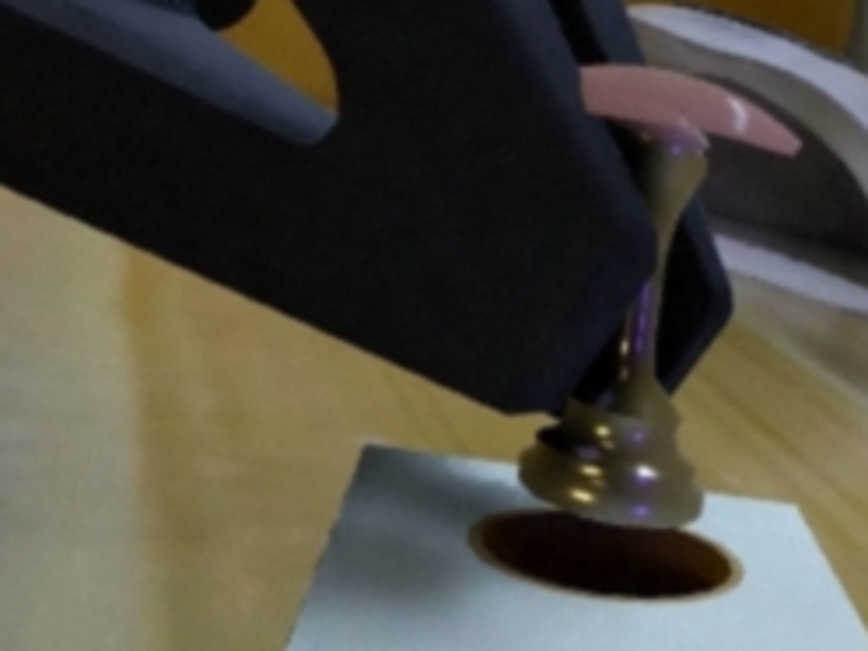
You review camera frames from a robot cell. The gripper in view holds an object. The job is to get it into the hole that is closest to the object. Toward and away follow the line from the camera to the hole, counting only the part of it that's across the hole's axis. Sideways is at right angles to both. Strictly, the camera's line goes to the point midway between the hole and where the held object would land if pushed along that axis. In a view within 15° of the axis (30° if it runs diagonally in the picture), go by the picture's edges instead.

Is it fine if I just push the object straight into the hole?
No. Tilt the object's top 3 deg left and 2 deg to the near side, pivoting on its lower end. Then guide it straight in.
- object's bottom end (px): x=612, y=499
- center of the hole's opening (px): x=613, y=552
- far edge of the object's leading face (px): x=613, y=477
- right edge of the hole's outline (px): x=732, y=567
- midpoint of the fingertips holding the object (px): x=641, y=365
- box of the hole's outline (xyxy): [482, 510, 731, 598]
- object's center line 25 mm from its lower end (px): x=665, y=96
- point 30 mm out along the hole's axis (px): x=644, y=65
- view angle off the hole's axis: 69 deg
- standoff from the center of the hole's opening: 4 mm
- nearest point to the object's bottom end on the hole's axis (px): x=617, y=499
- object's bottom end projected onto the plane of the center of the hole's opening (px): x=609, y=552
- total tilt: 4 deg
